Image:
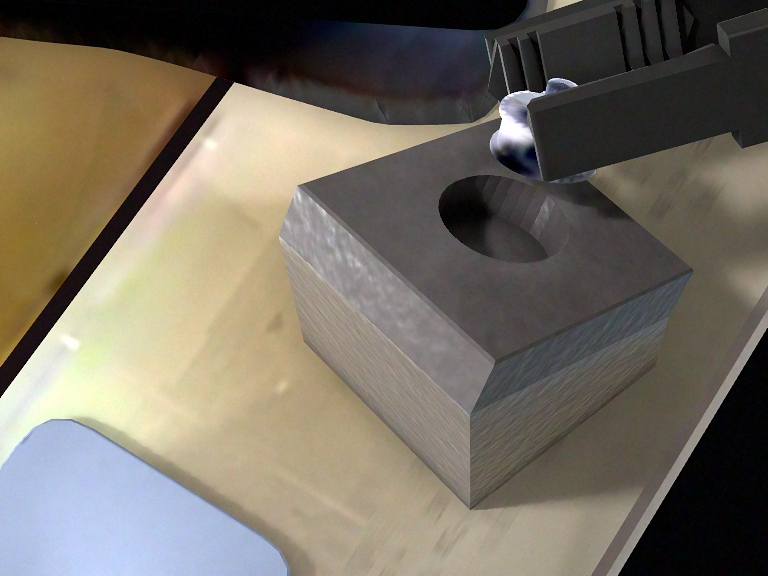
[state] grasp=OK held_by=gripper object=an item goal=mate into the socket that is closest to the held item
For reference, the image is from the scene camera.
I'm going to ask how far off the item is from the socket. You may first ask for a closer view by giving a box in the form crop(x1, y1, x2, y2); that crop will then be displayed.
crop(390, 20, 670, 300)
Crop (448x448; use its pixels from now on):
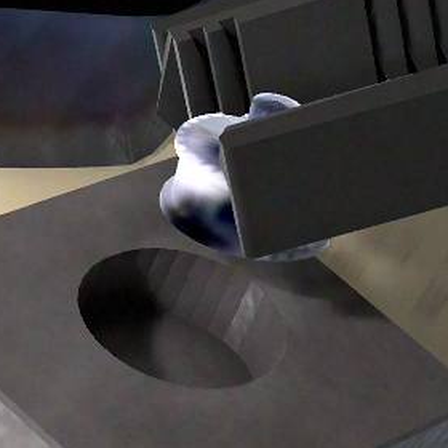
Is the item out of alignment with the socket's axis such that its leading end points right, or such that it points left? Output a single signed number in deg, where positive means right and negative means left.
6
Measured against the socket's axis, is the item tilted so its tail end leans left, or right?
left
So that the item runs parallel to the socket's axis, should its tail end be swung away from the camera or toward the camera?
toward
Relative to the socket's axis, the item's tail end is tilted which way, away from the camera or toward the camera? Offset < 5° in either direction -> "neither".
away
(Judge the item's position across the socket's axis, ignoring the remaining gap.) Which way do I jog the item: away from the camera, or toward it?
toward
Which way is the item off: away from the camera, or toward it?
away
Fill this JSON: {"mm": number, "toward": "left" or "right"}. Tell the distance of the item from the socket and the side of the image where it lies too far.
{"mm": 1.8, "toward": "right"}
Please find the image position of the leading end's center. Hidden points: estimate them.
(245,217)
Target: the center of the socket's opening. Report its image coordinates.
(183,316)
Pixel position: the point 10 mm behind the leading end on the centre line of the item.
(270,146)
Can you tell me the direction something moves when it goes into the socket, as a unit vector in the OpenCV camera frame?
[-0.31, 0.74, 0.60]
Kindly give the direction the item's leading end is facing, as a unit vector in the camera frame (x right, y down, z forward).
[-0.26, 0.83, 0.49]
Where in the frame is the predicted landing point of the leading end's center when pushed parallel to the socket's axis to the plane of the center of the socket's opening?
(227,256)
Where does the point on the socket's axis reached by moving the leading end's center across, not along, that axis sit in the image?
(202,276)
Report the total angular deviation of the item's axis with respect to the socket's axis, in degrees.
9
